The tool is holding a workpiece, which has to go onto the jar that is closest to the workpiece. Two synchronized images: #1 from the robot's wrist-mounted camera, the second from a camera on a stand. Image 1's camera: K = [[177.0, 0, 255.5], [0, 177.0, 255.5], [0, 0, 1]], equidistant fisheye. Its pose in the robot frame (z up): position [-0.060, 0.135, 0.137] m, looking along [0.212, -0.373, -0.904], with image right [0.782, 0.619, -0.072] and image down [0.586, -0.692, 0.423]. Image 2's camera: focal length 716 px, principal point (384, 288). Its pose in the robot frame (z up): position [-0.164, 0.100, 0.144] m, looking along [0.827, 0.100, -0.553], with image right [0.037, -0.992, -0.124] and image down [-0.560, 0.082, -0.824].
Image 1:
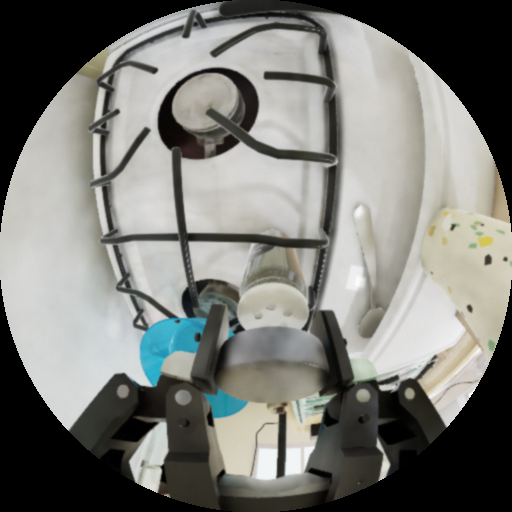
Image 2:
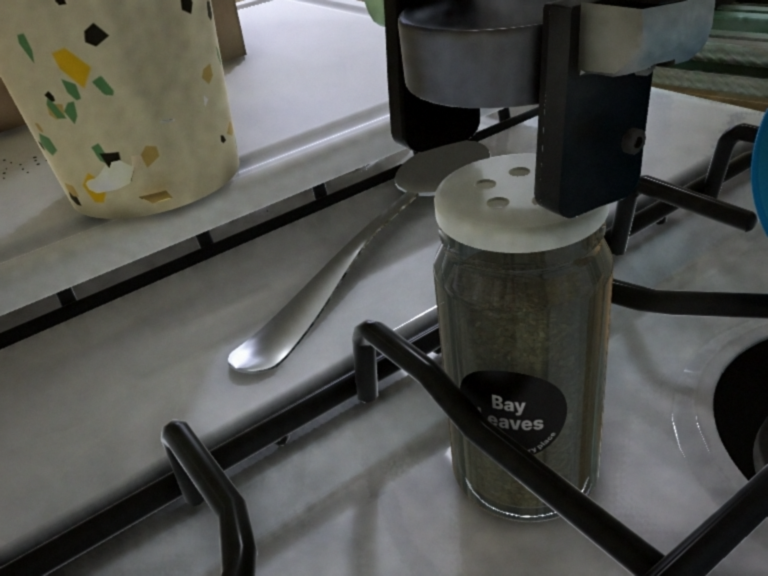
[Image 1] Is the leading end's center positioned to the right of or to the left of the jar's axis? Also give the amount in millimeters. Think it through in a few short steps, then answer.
Leading end at (271, 358), jar at (273, 318)
Gap along the axis ≈ 27.2 mm
Pushed straight on, it lands at (272, 315)
Its miss has a component of 0.8 px left
Scale that way ≈ 1.88 px/mm
Offset = 0.8 / 1.88 = 0.4 mm
Answer: 0.4 mm left

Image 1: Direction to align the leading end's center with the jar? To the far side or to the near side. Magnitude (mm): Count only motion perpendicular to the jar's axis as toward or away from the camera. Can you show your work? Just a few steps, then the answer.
Image 1: leading end at (271, 358), jar at (273, 318)
Image 2: leading end at (511, 71), jar at (519, 187)
Let g be the gap along the axis, d the offset away from image 1's camera, and s the offset to the right in image 1
s ≈ -0.4 mm
In image 1 it looks 17.7 mm out along the axis: 0.71 g + 0.71 d = 17.7
In image 2 it looks -1.2 mm across the axis (right is positive): 0.67 d - 0.74 s = -1.2
Solving: g = 27.2 mm, d = -2.2 mm
Answer: 2.2 mm to the far side

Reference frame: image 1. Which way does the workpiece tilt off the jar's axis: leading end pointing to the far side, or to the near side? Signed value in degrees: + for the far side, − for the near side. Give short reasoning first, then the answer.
Leading end at (271, 358)
10 mm back along its center line: (272, 379)
If it were straight, that would be at (271, 379)
The difference has a component of 0.0 px to the far side
At about 1.03 px/mm, that's 0.0 / 1.03 = 0.0 mm
Its tail end leans asin(0.0 / 10) = 0° that way
Answer: 0

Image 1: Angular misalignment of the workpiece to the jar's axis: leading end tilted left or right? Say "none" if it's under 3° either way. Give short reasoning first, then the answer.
Leading end at (271, 358)
10 mm back along its center line: (272, 379)
If it were straight, that would be at (271, 379)
The difference has a component of 0.5 px right
At about 2.62 px/mm, that's 0.5 / 2.62 = 0.2 mm
Its tail end leans asin(0.2 / 10) = 1° that way, so its leading end points left
Answer: none

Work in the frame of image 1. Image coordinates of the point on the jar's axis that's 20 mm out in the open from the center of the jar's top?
(272, 348)

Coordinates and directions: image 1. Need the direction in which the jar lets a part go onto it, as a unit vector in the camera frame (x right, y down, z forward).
[0.07, -0.42, 0.90]

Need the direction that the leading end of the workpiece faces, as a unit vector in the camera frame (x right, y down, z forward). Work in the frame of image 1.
[0.05, -0.42, 0.90]

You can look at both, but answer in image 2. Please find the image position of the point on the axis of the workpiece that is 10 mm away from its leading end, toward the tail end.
(509, 21)

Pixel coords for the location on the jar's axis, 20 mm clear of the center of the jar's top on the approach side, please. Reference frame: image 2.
(518, 102)

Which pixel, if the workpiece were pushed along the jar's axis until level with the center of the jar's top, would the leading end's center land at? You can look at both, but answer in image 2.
(514, 191)
